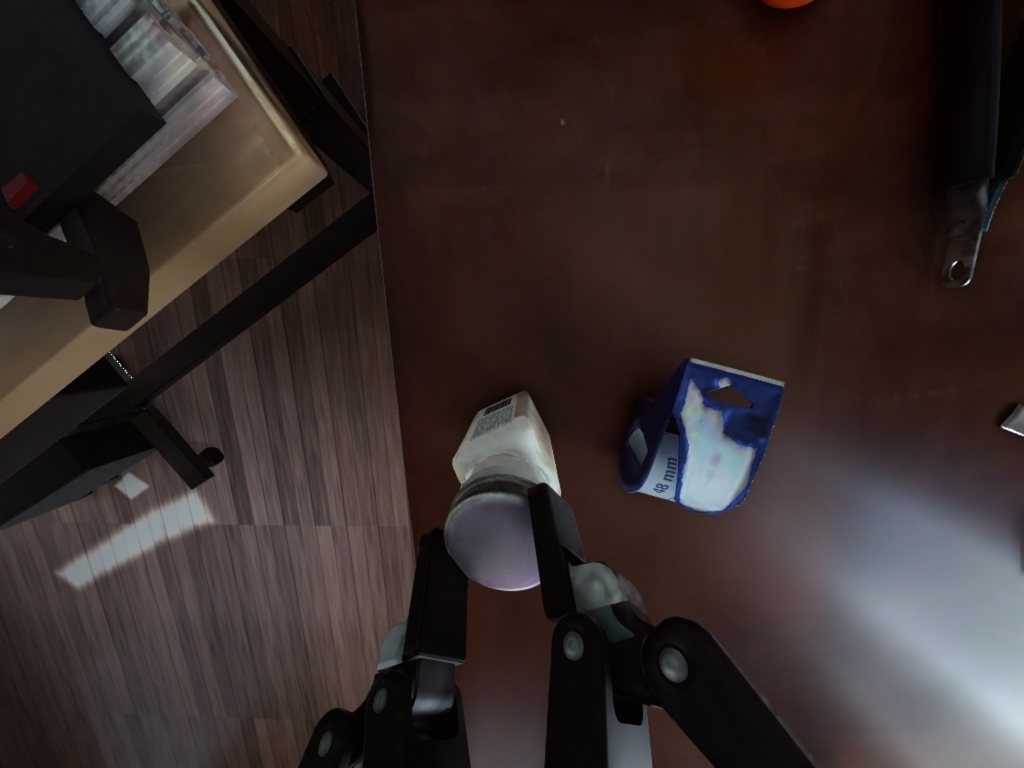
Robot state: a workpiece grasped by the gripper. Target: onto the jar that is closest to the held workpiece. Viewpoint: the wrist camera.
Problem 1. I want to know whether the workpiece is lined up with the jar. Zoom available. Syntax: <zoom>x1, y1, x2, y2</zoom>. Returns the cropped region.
<zoom>400, 400, 600, 600</zoom>
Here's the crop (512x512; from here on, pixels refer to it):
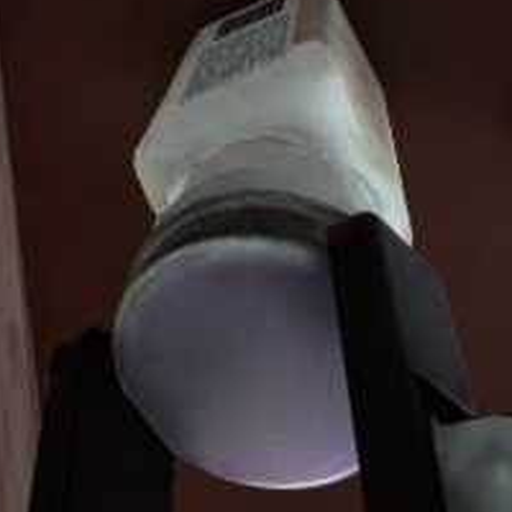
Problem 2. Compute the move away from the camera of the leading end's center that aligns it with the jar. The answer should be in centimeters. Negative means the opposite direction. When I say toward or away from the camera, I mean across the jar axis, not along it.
0.0
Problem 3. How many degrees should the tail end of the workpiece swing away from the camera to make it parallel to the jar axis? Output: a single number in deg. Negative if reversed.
-7
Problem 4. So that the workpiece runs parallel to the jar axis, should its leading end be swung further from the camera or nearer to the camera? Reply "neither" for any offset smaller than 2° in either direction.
Further
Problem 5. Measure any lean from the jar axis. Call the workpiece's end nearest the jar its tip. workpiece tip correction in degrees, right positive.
-6
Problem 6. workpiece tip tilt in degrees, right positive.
6
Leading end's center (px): (272, 317)
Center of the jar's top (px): (263, 278)
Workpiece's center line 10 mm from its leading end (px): (260, 369)
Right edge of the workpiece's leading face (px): (423, 346)
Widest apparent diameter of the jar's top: 240 px
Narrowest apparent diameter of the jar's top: 215 px
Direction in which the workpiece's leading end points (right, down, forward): [0.15, -0.30, 0.94]
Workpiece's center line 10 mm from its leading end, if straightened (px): (268, 363)
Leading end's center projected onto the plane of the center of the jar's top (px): (276, 281)
